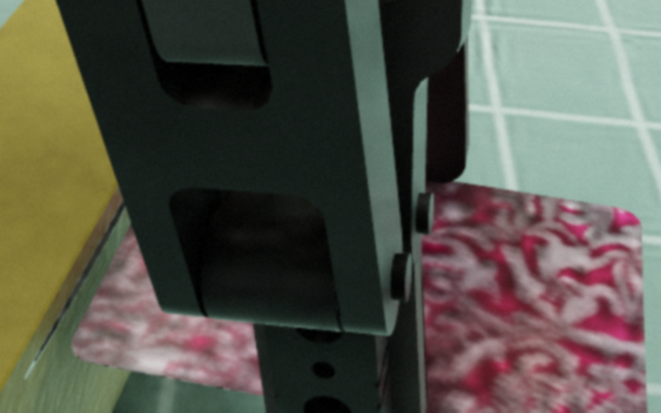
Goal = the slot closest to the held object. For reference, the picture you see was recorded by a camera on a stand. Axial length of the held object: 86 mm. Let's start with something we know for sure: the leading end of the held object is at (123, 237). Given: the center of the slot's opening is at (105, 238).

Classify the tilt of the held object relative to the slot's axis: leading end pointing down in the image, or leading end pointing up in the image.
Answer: Down
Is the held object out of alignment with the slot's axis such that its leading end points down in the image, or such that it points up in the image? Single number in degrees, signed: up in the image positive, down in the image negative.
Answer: -3.7
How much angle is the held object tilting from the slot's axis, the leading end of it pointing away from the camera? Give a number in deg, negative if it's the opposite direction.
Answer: 1.9
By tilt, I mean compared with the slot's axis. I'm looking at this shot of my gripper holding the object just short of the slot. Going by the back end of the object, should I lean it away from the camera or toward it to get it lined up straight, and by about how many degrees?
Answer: Away from the camera, 1.9°
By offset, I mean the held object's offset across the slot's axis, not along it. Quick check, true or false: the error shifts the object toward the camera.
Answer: False
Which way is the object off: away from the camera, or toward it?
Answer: away
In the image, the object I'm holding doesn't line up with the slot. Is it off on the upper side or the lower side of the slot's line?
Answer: upper
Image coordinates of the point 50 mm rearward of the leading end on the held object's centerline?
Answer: (414, 288)
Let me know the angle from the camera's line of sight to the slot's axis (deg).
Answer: 75.1°
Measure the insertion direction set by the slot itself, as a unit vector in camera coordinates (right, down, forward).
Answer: [-0.96, -0.21, 0.16]
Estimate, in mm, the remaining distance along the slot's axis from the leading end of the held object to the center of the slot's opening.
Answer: 2 mm
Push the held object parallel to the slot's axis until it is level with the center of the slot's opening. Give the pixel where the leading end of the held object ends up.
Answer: (111, 234)
